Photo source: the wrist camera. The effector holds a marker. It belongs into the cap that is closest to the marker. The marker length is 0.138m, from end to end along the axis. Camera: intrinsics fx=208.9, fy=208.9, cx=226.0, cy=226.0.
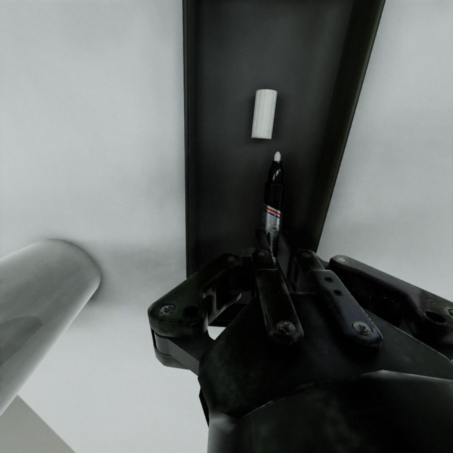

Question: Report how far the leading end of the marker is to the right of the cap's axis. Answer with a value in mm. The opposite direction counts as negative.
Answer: 12.4

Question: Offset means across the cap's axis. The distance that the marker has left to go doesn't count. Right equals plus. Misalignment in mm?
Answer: 12.4 mm

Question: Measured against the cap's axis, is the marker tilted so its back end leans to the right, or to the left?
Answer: right

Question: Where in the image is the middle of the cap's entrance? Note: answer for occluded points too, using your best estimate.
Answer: (261, 138)

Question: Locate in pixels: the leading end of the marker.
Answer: (277, 151)

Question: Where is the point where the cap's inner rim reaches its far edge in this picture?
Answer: (261, 138)

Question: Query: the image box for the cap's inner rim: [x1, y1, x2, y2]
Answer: [252, 137, 269, 138]

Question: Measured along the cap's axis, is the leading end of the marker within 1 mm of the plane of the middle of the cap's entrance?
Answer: no

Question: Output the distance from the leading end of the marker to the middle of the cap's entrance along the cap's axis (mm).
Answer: 7.4 mm

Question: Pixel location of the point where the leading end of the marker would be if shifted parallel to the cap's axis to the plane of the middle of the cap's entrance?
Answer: (279, 139)
